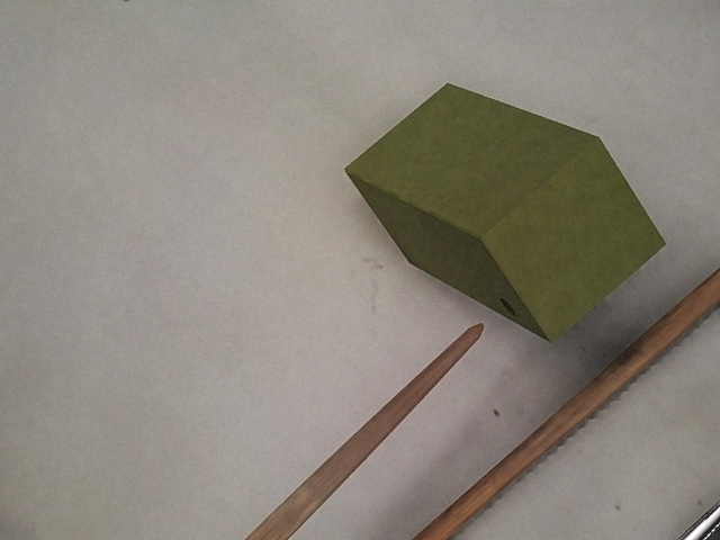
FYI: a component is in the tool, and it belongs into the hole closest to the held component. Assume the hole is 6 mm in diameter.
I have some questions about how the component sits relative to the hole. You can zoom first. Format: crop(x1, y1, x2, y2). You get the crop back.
crop(390, 240, 560, 410)
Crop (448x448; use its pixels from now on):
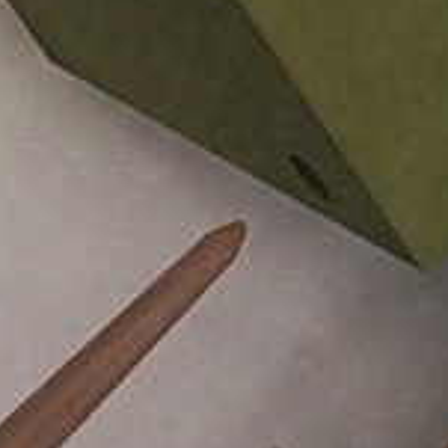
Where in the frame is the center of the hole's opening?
(311, 179)
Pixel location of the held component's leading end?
(242, 224)
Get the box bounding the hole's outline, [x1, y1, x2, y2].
[290, 154, 333, 203]
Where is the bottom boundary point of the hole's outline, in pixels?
(333, 203)
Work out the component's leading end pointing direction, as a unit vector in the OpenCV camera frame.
[0.68, -0.64, 0.36]
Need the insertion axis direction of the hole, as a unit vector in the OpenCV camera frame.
[0.75, -0.64, 0.16]
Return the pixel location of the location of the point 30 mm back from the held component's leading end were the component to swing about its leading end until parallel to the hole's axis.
(2, 431)
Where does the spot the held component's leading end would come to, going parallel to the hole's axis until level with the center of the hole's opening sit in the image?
(308, 168)
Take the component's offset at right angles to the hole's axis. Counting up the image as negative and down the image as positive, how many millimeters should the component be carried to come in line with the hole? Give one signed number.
+1.0 mm
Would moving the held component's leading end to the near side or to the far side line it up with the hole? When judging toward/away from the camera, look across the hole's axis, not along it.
far side
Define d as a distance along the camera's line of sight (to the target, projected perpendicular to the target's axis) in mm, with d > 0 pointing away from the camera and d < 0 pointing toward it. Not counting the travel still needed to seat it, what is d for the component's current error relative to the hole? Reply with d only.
-2.2
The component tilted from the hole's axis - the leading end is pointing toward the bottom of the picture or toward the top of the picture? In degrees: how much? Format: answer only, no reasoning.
up, 4°
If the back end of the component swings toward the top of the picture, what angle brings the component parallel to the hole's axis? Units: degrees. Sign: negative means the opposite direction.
4
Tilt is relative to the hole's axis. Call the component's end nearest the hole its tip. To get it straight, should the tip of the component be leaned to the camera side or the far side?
Lean it 12° to the camera side.
